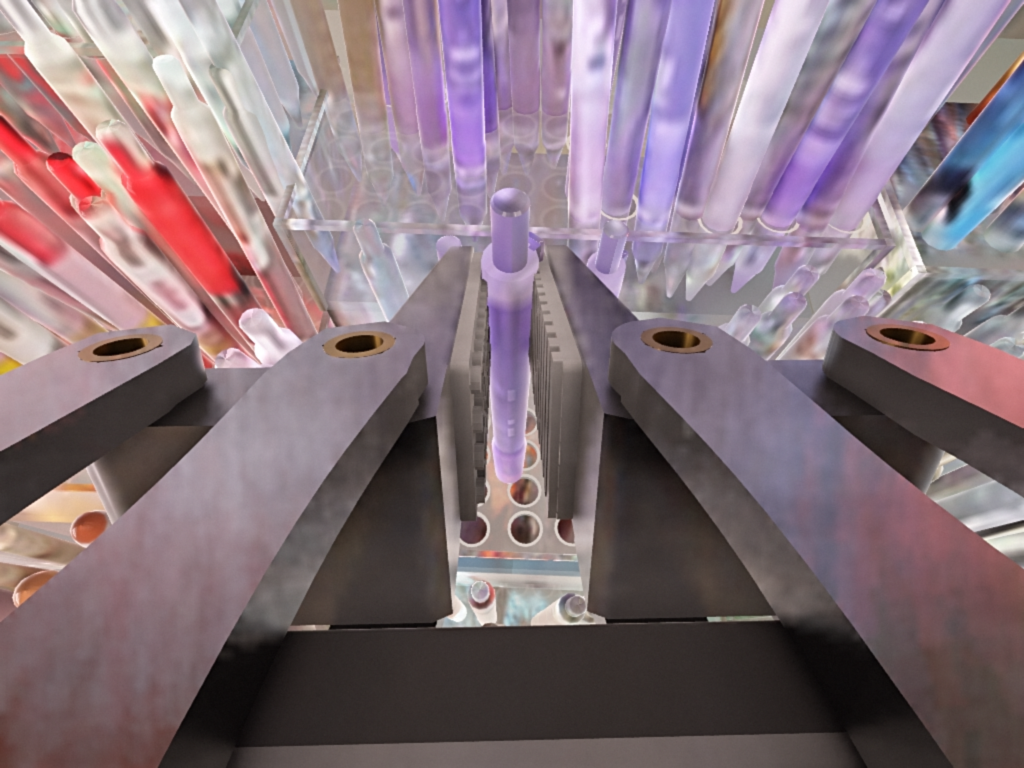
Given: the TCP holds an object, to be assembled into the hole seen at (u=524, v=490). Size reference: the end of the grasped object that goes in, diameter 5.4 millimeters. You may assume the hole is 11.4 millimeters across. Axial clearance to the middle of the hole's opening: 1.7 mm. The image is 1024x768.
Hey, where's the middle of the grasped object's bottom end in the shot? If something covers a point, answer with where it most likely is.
(509, 482)
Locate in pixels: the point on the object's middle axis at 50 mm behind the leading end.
(509, 436)
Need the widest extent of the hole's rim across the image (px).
29 px
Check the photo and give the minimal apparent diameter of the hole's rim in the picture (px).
28 px
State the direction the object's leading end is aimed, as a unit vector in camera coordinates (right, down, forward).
[-0.01, 0.46, 0.89]
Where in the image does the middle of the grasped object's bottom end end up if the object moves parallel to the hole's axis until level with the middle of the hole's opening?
(509, 483)
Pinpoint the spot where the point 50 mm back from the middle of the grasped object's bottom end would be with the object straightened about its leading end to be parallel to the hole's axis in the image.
(509, 438)
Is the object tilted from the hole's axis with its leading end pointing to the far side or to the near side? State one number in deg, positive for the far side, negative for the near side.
0
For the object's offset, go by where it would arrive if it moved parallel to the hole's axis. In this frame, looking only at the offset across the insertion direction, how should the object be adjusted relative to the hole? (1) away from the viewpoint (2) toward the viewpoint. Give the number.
2
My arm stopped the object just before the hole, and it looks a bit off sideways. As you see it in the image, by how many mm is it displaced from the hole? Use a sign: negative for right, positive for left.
+6 mm
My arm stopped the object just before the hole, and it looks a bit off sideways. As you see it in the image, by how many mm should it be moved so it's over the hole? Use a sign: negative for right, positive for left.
-6 mm
